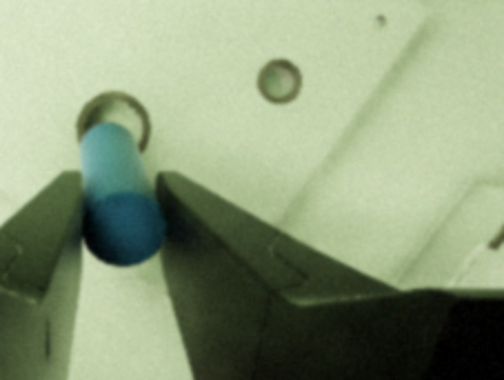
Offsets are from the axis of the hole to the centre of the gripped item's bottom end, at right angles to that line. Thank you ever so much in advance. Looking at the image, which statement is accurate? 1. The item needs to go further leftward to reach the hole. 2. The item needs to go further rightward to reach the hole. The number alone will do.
2

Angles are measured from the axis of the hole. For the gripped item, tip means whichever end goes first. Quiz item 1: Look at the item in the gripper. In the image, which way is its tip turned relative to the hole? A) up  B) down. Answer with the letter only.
A

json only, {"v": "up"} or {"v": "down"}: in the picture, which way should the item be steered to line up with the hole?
{"v": "up"}

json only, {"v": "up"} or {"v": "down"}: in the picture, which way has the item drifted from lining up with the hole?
{"v": "down"}
